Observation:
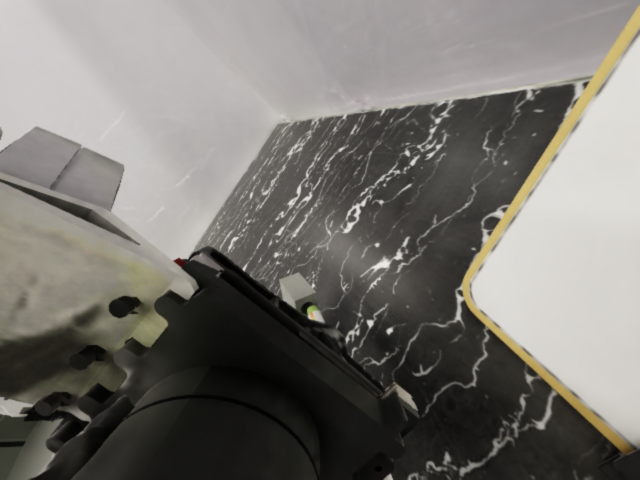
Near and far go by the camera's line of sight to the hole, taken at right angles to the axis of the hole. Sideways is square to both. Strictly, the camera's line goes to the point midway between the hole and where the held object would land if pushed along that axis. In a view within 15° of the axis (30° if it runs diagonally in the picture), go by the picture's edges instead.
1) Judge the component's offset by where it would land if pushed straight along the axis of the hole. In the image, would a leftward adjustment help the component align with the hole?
Yes
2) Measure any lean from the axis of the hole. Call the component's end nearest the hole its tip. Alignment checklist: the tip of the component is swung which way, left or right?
right
